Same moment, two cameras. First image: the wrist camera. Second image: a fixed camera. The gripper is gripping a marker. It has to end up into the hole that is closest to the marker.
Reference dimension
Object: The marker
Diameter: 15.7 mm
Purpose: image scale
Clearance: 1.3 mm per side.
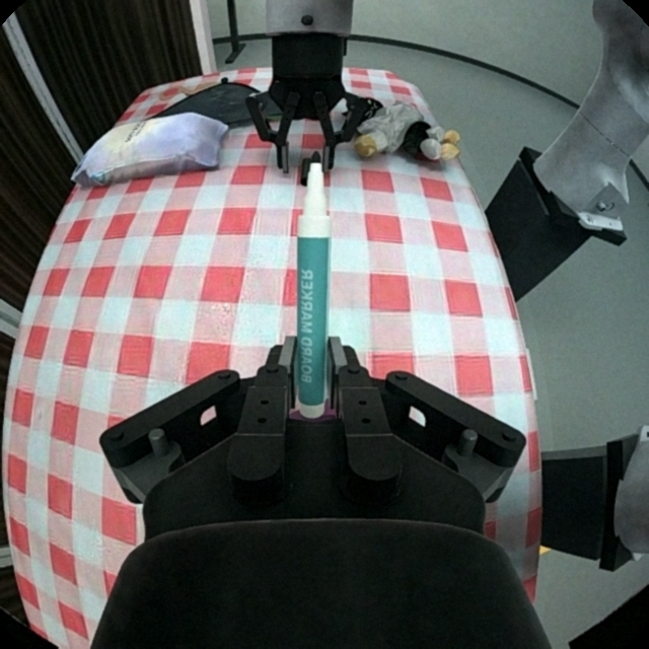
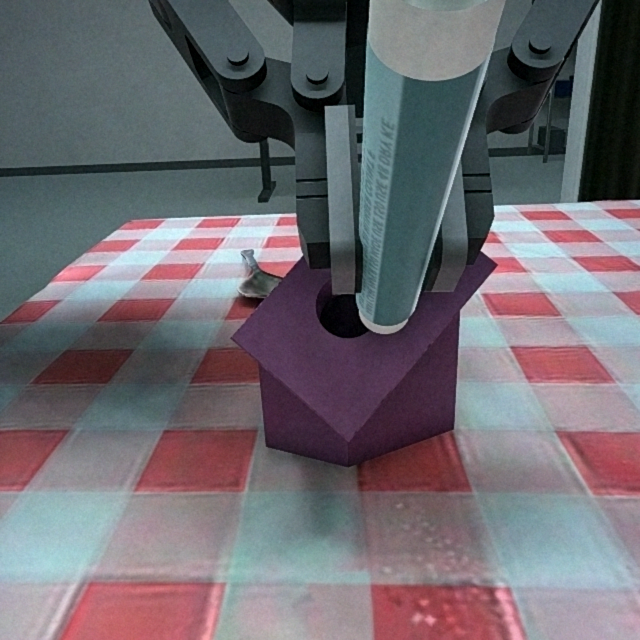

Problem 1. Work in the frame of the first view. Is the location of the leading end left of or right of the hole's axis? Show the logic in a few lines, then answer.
Leading end at (311, 411), hole at (329, 421)
Gap along the axis ≈ 4.9 mm
Pushed straight in, it lands at (311, 419)
Its miss has a component of 17.3 px left
Scale that way ≈ 1.74 px/mm
Offset = 17.3 / 1.74 = 9.9 mm
Answer: left

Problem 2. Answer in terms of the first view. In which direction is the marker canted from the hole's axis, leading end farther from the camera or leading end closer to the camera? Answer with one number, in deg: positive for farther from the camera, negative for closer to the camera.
13

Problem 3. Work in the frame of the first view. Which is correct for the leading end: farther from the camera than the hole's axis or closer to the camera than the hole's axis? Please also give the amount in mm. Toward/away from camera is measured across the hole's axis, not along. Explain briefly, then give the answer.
Leading end at (311, 411), hole at (329, 421)
Gap along the axis ≈ 4.9 mm
Pushed straight in, it lands at (311, 419)
Its miss has a component of 1.5 px farther from the camera
Scale that way ≈ 0.73 px/mm
Offset = 1.5 / 0.73 = 2.1 mm
Answer: farther, 2.1 mm
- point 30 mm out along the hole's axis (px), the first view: (330, 371)
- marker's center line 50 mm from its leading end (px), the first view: (312, 331)
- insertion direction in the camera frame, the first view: [-0.02, 0.99, 0.13]
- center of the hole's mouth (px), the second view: (347, 306)
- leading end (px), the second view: (384, 311)
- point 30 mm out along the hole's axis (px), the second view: (349, 287)
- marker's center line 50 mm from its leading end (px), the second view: (399, 220)
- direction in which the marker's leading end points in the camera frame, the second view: [0.04, 0.35, 0.94]
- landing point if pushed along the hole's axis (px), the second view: (382, 313)
